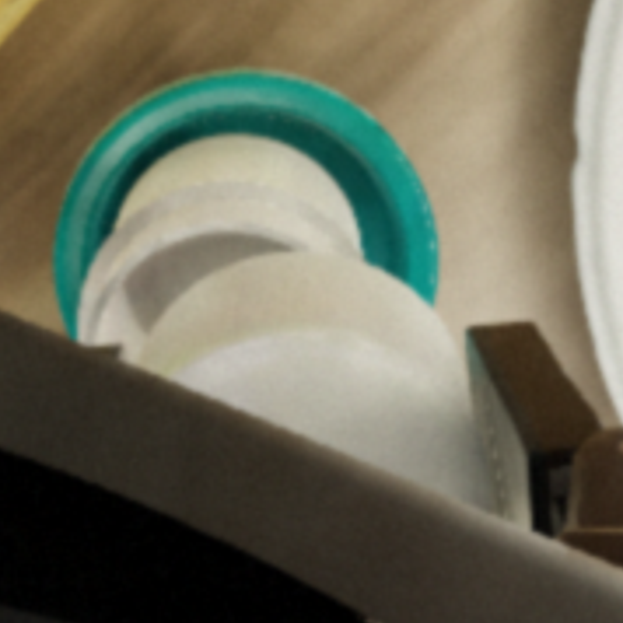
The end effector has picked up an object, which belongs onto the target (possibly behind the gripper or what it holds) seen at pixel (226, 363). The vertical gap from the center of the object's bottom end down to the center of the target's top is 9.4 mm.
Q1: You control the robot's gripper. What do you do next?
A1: Tilt the object's tail end 7.3 degrees toward the camera, pivoting on its leading end. Shift the object 7.4 mm left and 1.1 mm toward the camera. Then slide it straight on.
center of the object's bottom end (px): [298, 408]
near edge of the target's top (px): [233, 220]
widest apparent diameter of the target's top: 291 px
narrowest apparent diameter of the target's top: 278 px
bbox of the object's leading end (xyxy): [129, 250, 465, 555]
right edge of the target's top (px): [372, 370]
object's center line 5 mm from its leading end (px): [300, 432]
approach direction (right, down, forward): [-0.02, -0.20, 0.98]
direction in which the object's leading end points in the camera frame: [-0.04, -0.32, 0.95]
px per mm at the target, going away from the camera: 9.4
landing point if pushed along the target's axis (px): [298, 377]
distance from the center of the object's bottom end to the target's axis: 7.5 mm
